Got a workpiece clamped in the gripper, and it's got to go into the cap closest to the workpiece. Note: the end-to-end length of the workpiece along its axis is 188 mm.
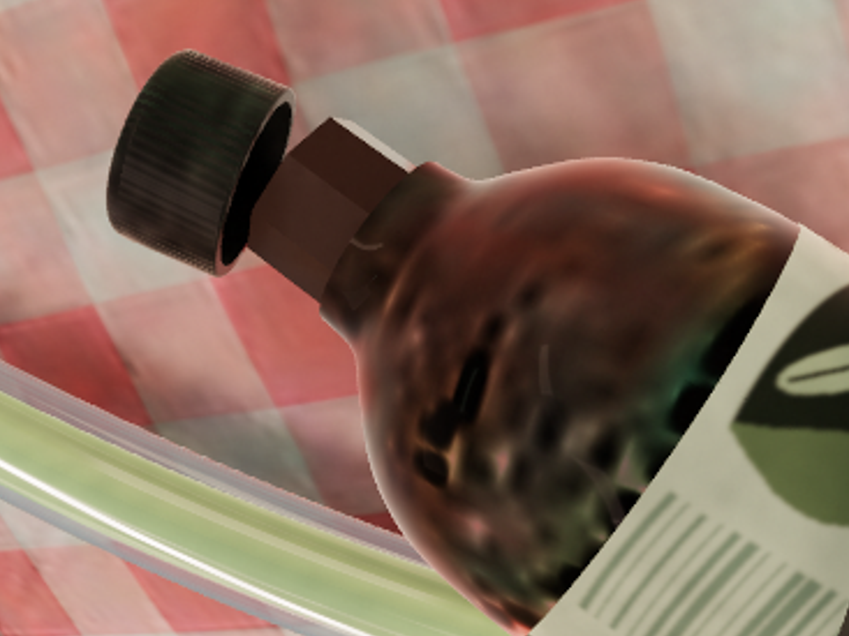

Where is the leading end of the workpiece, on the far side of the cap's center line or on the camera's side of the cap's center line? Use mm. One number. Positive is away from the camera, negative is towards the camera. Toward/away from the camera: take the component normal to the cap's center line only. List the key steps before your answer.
Leading end at [300, 183], cap at [256, 184]
Gap along the axis ≈ 5.7 mm
Pushed straight in, it lands at [263, 168]
Its miss has a component of 0.3 px away from the camera
Scale that way ≈ 1.39 px/mm
Offset = 0.3 / 1.39 = 0.2 mm
Answer: 0.2

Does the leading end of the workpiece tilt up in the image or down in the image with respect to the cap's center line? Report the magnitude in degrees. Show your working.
Leading end at [300, 183]
50 mm back along its center line: [599, 393]
If it were straight, that would be at [637, 307]
The difference has a component of 91.3 px down in the image
At about 7.33 px/mm, that's 91.3 / 7.33 = 12.5 mm
Its tail end leans asin(12.5 / 50) = 14° that way, so its leading end points up in the image
Answer: up, 14°

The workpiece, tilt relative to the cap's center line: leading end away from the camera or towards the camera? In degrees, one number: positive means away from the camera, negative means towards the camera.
10
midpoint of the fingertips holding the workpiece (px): [817, 464]
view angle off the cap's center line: 79°
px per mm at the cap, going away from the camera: 1.4
